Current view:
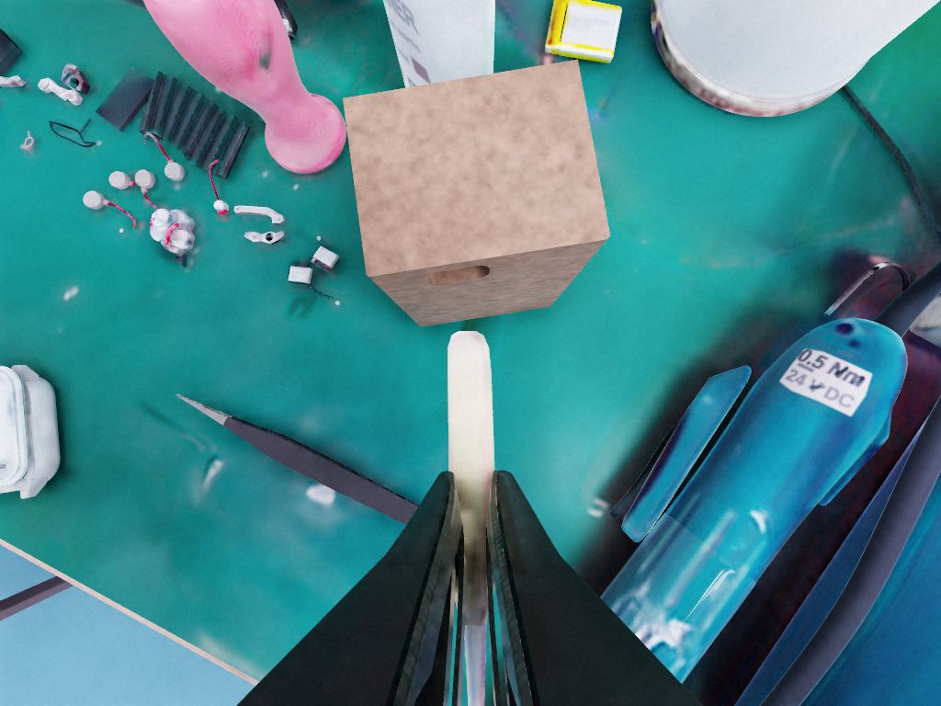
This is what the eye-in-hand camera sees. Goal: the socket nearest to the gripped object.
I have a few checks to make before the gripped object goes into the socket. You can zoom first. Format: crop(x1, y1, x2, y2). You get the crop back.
crop(340, 230, 620, 510)
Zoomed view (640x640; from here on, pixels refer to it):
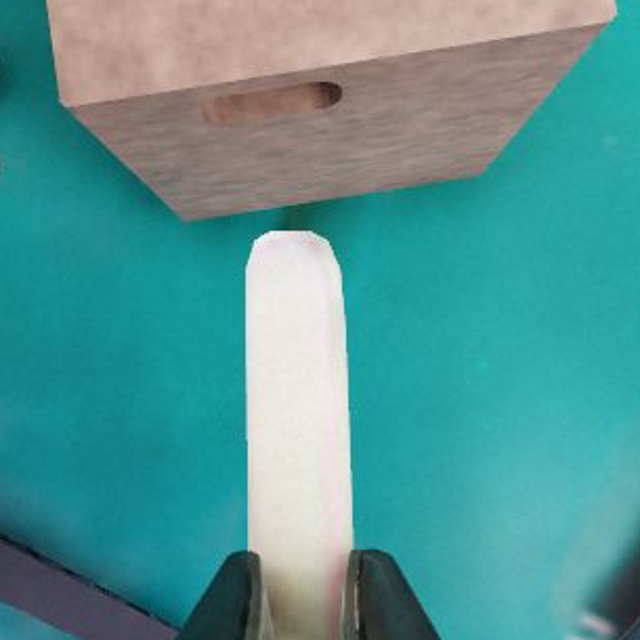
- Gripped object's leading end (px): [291, 231]
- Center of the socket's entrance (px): [271, 103]
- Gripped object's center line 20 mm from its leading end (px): [294, 423]
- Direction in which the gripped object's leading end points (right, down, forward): [-0.02, -1.00, 0.07]
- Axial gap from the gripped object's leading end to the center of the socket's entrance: 14 mm
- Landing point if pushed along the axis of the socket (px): [271, 104]

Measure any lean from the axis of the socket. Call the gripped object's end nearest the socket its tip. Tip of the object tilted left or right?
Right

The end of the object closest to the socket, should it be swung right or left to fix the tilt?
It should be swung left.

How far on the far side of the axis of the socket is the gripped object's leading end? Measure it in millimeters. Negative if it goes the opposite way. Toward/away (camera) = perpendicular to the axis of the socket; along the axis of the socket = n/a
0
